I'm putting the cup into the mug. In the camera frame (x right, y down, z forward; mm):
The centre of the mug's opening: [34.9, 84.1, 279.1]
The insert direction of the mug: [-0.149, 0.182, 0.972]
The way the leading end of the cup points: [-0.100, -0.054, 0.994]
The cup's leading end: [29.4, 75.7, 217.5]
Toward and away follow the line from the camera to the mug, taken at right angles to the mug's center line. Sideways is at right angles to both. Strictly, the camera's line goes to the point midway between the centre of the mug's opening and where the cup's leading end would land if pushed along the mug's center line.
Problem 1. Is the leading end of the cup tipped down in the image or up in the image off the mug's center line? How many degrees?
13 degrees up
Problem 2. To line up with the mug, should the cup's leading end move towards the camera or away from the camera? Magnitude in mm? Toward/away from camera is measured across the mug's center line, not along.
12.0 mm away
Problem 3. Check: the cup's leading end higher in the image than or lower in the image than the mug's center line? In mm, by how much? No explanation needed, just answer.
9.0 mm lower
